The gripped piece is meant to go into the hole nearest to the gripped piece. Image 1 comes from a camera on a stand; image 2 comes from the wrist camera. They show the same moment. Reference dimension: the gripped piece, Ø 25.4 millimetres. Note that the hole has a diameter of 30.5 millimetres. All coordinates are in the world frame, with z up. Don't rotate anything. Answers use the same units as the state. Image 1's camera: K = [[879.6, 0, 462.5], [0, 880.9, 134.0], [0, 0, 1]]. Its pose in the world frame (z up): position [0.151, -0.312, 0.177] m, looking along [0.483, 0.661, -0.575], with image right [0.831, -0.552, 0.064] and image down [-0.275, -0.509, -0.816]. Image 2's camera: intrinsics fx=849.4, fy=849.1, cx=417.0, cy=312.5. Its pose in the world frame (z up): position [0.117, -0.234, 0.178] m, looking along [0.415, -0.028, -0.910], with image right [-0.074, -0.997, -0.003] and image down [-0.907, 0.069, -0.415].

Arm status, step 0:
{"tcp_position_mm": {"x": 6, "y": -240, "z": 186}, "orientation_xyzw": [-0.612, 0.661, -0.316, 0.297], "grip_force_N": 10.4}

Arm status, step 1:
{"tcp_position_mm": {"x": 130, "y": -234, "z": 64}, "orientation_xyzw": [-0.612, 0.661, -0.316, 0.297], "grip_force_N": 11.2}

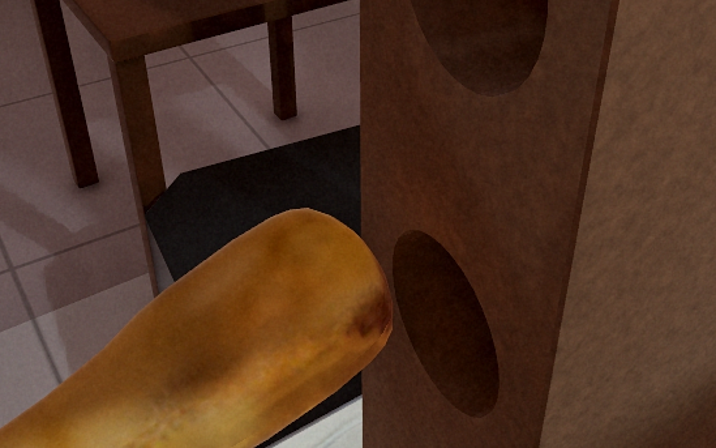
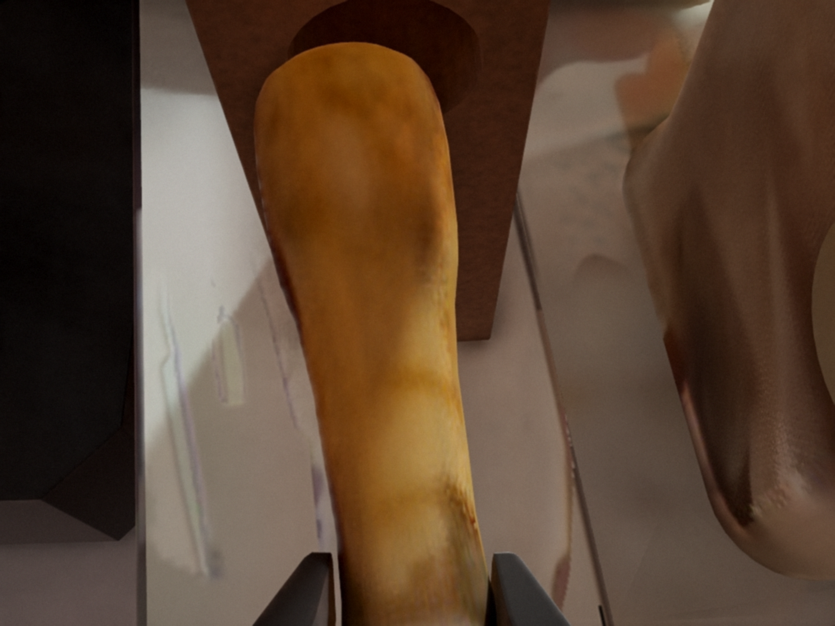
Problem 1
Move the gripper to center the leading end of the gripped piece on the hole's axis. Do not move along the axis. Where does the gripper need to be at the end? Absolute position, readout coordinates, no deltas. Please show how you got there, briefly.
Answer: Now at {"x": 130, "y": -234, "z": 64}
Move by {"x": 0, "y": -6, "z": -13}
x: 130 + 0 = 130
y: -234 - 6 = -240
z: 64 - 13 = 51
=> {"x": 130, "y": -240, "z": 51}
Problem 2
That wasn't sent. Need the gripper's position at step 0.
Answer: {"x": 6, "y": -240, "z": 186}
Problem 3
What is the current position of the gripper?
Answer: {"x": 130, "y": -234, "z": 64}
